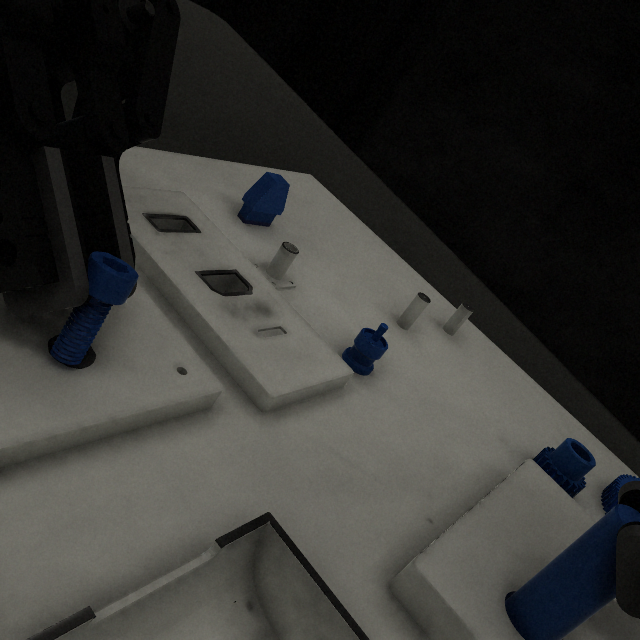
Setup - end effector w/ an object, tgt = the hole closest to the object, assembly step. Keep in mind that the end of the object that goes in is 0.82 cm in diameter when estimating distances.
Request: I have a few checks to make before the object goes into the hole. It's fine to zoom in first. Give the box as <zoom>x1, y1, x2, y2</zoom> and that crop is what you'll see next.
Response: <zoom>0, 260, 160, 420</zoom>
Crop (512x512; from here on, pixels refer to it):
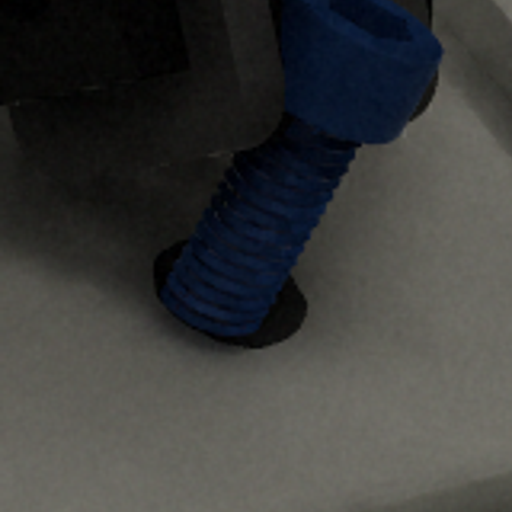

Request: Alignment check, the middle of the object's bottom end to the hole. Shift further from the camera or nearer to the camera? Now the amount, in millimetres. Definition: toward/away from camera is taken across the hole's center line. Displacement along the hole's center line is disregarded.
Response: further, 5 mm

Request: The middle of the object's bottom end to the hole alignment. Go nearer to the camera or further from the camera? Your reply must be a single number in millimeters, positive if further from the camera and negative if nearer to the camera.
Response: 5

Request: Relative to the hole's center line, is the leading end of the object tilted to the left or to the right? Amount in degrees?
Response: left, 3°

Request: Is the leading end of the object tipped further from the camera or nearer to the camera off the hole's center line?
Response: nearer

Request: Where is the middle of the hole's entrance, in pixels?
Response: (230, 291)

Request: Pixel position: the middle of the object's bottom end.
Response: (209, 308)

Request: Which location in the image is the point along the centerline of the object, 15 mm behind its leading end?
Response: (294, 157)

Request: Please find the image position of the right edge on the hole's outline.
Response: (282, 312)

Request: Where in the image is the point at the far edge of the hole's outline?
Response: (245, 261)

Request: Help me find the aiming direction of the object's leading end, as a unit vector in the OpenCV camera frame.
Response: [-0.54, 0.81, 0.23]

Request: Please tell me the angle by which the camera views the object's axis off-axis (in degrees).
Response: 63°

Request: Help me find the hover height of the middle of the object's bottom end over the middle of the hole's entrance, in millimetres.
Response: 1 mm

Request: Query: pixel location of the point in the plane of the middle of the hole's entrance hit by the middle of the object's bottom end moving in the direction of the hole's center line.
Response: (204, 319)

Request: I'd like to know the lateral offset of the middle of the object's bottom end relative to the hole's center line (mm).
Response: 5 mm
